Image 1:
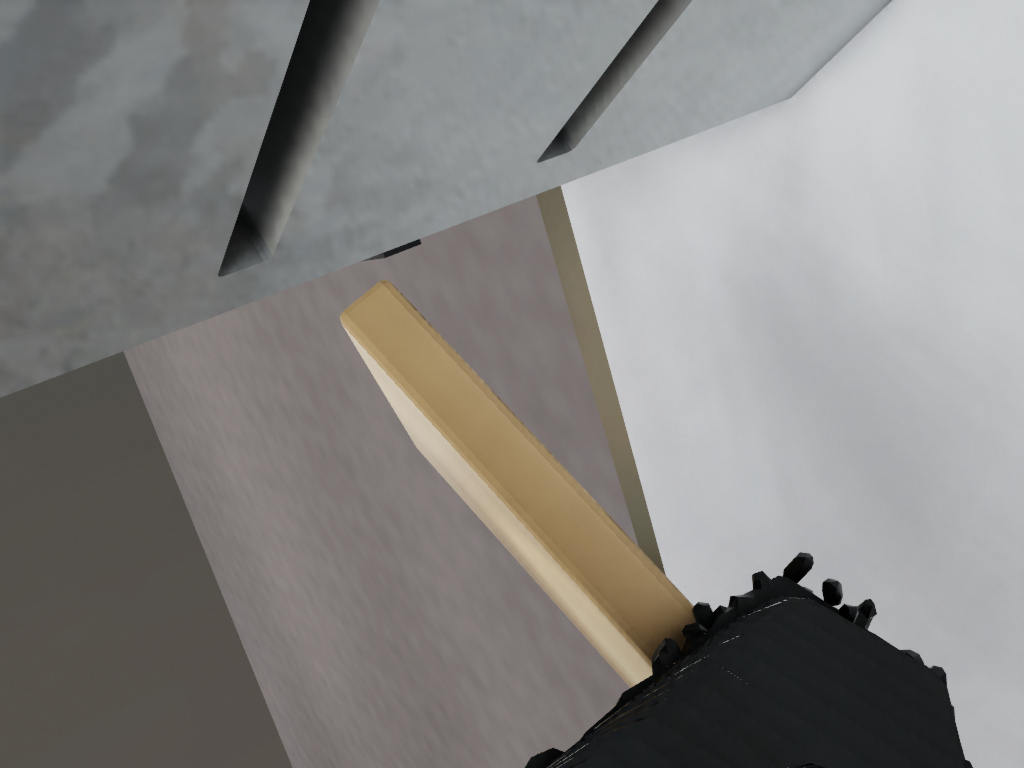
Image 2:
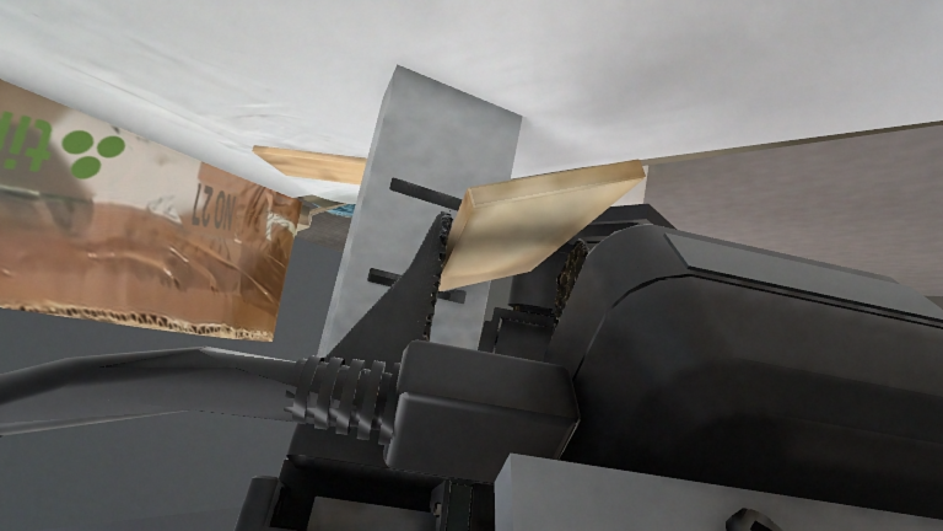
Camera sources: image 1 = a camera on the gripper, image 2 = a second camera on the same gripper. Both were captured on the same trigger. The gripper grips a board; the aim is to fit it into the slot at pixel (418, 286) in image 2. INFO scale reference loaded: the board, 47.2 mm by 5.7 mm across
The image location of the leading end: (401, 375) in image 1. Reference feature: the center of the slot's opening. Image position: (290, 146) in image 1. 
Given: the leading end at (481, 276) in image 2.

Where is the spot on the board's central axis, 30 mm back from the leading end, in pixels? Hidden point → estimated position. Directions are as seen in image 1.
(590, 583)

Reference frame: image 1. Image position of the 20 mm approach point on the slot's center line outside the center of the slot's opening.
(402, 339)

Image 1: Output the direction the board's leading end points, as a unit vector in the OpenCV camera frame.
[-0.66, -0.70, 0.26]

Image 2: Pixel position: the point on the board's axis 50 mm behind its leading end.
(509, 242)

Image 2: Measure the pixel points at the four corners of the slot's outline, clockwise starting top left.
(370, 267), (466, 291), (464, 304), (366, 281)

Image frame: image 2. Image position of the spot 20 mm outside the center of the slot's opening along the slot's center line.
(431, 284)

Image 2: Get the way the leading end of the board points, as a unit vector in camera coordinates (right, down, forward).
[-0.18, 0.26, 0.95]

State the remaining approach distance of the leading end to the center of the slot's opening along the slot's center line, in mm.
18.0 mm

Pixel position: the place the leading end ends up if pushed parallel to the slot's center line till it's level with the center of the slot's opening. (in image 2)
(467, 278)

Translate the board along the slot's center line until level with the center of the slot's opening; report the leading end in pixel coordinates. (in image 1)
(322, 236)

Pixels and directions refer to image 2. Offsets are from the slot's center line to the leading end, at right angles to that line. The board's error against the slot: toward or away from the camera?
Away

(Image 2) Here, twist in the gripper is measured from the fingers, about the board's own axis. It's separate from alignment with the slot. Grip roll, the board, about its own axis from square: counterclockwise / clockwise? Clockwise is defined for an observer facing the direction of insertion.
Counterclockwise

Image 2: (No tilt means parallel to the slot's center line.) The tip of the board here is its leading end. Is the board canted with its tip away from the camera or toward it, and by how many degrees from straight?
Tip away from the camera, 9°

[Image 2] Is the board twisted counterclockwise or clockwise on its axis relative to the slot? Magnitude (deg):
Counterclockwise, 24°

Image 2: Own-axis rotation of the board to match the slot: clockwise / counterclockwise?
Clockwise

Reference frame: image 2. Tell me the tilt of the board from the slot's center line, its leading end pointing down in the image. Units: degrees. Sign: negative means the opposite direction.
11
